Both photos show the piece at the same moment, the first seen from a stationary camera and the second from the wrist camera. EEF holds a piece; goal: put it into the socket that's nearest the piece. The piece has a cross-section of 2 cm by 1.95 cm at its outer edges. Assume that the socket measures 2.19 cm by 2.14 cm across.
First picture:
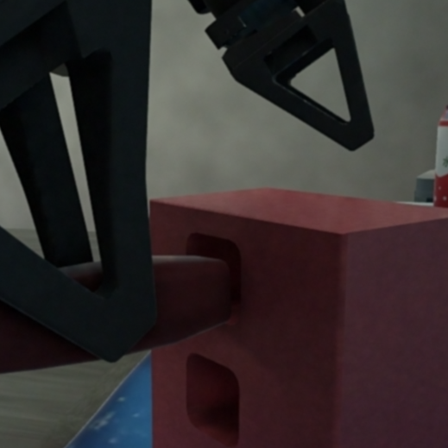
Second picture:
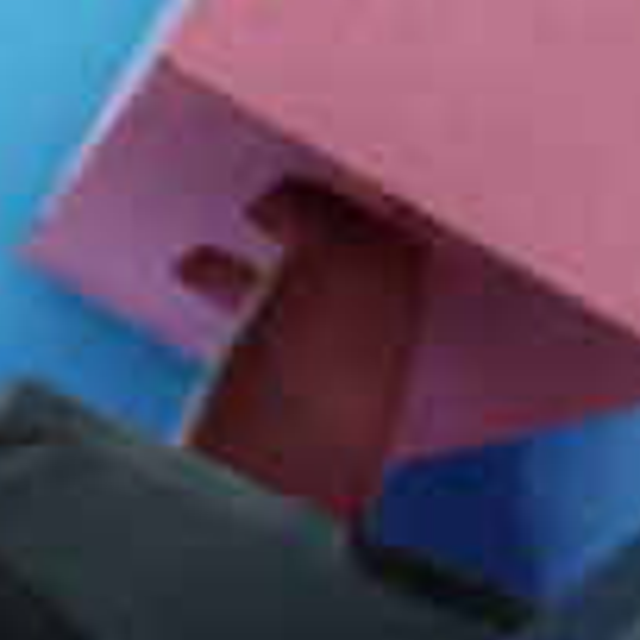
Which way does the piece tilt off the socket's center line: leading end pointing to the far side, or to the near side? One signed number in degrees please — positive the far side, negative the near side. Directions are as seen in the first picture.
3
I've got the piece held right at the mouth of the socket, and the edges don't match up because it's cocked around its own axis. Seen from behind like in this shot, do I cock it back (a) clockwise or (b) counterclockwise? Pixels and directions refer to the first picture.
a
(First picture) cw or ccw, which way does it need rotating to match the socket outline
cw
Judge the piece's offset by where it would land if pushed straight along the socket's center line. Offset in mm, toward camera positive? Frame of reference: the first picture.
1.6 mm
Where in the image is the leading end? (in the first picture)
(208, 288)
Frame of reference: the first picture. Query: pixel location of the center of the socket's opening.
(212, 277)
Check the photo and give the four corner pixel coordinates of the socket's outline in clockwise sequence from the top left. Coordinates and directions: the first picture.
(185, 230), (241, 242), (240, 328), (186, 308)
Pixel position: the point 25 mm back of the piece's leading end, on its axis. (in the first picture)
(125, 304)
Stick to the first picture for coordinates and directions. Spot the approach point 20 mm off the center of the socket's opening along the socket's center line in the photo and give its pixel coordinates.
(145, 288)
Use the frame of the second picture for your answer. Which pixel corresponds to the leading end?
(349, 279)
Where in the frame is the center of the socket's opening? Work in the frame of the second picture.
(348, 242)
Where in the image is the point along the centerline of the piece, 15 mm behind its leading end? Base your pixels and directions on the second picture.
(299, 401)
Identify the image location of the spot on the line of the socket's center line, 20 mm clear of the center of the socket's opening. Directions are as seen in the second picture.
(272, 402)
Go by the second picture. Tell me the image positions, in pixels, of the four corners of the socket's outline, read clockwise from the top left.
(234, 216), (296, 165), (475, 269), (393, 307)
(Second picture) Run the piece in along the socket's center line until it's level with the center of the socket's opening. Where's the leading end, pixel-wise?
(360, 256)
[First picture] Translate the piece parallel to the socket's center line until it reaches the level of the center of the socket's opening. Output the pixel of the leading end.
(217, 287)
